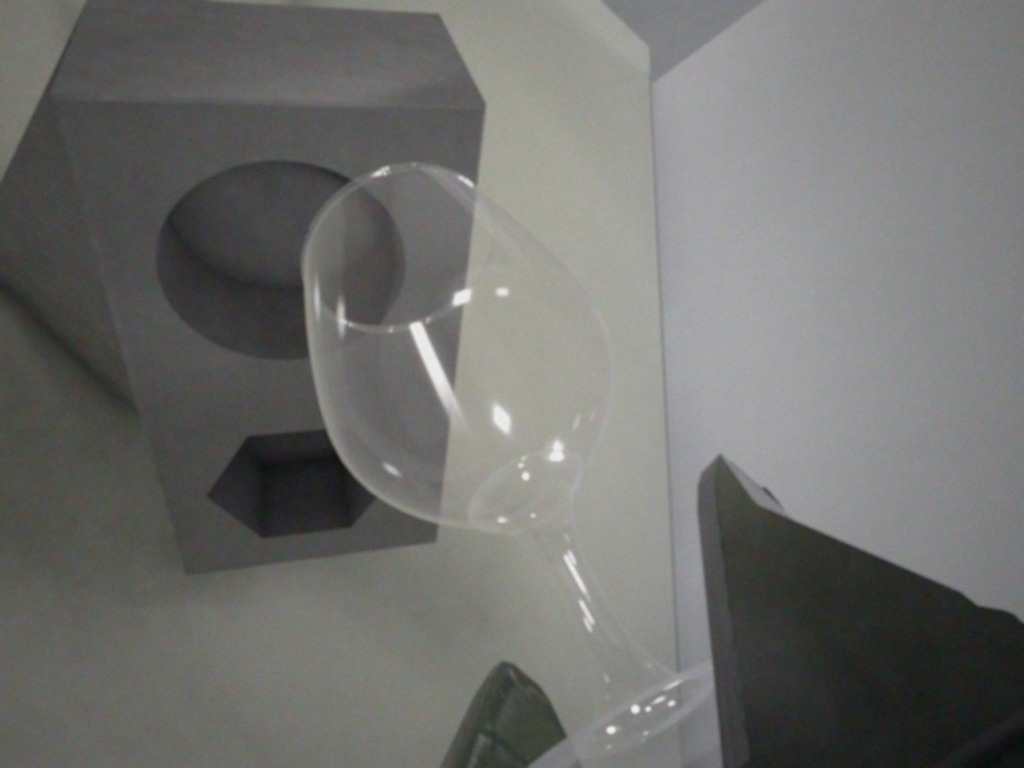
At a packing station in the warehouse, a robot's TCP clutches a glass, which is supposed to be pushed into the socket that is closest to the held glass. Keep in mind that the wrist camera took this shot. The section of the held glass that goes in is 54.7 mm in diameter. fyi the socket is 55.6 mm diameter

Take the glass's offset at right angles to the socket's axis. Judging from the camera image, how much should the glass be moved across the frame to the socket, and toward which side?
26.3 mm toward the left
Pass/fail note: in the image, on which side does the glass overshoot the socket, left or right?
Right
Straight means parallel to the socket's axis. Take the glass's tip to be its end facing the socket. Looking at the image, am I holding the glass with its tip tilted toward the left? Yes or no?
Yes
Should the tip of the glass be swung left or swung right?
It should be swung right.
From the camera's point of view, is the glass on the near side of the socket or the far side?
The near side.
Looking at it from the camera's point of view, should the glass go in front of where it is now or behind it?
behind
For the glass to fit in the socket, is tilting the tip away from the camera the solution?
Yes
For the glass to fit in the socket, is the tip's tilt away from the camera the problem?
No
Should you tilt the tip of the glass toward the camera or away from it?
away
